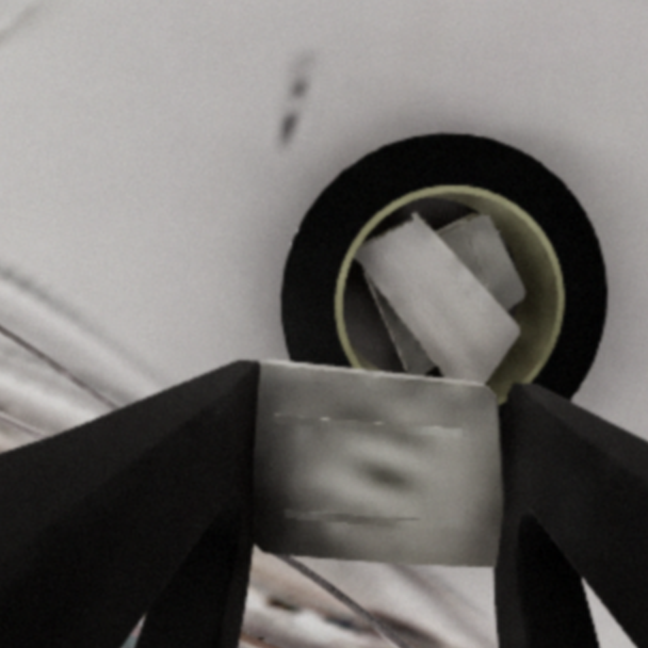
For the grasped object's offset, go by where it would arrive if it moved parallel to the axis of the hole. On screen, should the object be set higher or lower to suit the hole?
higher

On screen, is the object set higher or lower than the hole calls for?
lower

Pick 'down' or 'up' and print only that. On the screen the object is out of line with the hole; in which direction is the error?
down

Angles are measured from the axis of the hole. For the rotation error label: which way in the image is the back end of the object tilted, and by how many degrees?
Left, 5°

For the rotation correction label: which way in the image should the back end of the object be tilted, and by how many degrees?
Right, 5°

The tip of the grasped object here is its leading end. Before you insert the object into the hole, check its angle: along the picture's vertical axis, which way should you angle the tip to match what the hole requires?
Up

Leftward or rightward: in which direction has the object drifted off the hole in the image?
Leftward
